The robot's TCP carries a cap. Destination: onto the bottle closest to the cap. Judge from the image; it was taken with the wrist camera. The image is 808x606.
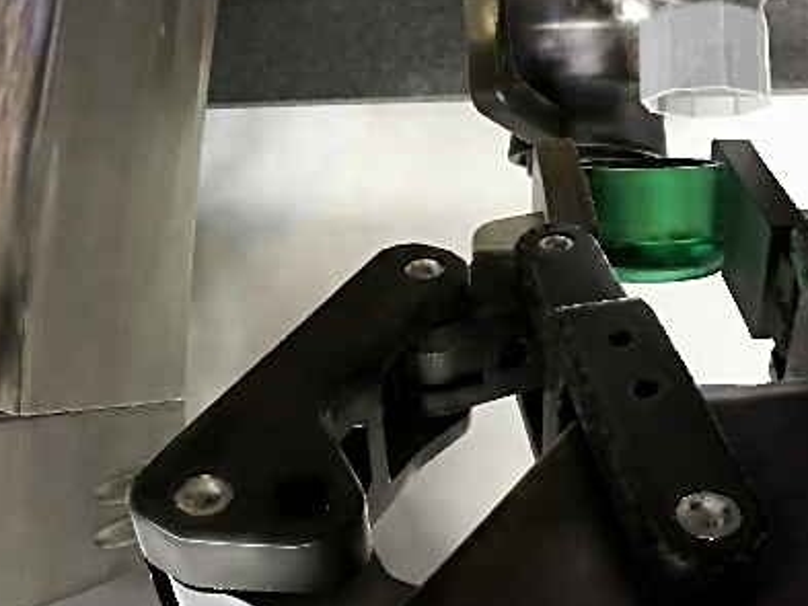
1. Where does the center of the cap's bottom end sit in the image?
(645, 162)
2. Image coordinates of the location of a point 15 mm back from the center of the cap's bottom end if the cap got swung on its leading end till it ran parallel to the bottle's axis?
(644, 243)
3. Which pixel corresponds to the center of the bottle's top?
(706, 103)
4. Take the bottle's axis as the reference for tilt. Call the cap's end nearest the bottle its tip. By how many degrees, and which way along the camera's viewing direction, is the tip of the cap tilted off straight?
14° toward the camera
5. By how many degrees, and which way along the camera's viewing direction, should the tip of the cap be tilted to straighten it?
14° away from the camera
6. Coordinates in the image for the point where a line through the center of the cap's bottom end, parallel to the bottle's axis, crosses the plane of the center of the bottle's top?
(645, 104)
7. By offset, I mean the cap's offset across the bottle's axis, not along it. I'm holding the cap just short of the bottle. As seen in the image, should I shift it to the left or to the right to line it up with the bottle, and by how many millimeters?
To the right, 11.5 mm
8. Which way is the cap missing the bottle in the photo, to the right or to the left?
It's missing it to the left.
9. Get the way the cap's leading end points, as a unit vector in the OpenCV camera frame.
[-0.02, -1.00, -0.05]
